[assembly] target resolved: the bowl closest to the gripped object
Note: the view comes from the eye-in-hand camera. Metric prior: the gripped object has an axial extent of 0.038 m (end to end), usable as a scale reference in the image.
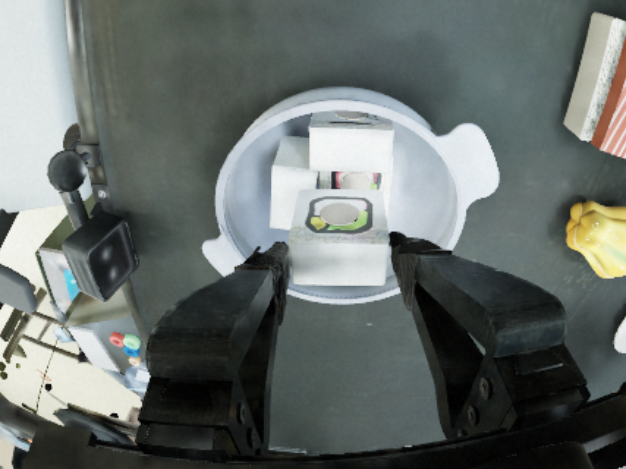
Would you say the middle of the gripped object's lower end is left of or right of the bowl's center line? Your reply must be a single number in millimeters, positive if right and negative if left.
0
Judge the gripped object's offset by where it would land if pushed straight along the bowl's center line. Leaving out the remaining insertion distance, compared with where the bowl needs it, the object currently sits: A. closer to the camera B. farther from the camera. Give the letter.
A
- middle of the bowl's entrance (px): [340, 221]
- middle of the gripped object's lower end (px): [340, 209]
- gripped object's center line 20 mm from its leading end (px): [339, 236]
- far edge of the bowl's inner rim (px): [339, 300]
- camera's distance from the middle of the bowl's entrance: 17.9 cm
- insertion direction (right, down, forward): [0.04, -0.57, 0.82]
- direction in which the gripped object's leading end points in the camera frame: [0.04, -0.56, 0.83]
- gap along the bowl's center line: 2 mm
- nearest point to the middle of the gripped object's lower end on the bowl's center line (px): [340, 223]
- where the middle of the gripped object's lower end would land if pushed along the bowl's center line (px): [340, 207]
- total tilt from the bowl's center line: 1°
